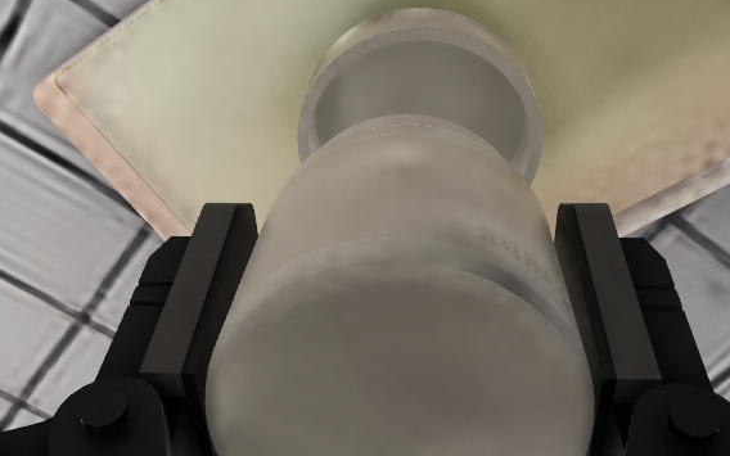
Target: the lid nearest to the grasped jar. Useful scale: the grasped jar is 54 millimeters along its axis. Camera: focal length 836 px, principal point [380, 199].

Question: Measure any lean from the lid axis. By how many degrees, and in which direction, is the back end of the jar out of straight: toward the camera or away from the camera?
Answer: 5°, toward the camera
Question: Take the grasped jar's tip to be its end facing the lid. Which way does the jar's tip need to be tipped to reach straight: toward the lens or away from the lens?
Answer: Toward the lens, by 5°.
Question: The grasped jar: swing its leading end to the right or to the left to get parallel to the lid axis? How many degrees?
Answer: left, 1°
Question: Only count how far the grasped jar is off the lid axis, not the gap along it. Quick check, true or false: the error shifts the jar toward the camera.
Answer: False
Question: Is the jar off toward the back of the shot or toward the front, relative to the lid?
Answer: Toward the back
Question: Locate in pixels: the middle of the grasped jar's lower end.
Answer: [407, 225]
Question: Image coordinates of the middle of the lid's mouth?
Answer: [419, 146]
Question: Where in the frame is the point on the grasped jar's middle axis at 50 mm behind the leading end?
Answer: [397, 408]
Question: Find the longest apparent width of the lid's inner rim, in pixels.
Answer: 222 px
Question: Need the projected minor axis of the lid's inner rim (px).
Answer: 199 px
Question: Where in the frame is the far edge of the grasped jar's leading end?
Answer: [406, 323]
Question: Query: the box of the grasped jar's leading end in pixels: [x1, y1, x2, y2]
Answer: [291, 114, 525, 323]
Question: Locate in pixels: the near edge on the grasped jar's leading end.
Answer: [408, 114]
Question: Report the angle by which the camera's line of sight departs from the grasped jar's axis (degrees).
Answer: 27°
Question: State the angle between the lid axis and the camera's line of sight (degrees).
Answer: 26°
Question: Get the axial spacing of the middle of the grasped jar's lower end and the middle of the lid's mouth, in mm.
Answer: 17.2 mm
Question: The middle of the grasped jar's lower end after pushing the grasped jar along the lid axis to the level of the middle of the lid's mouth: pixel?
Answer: [408, 178]
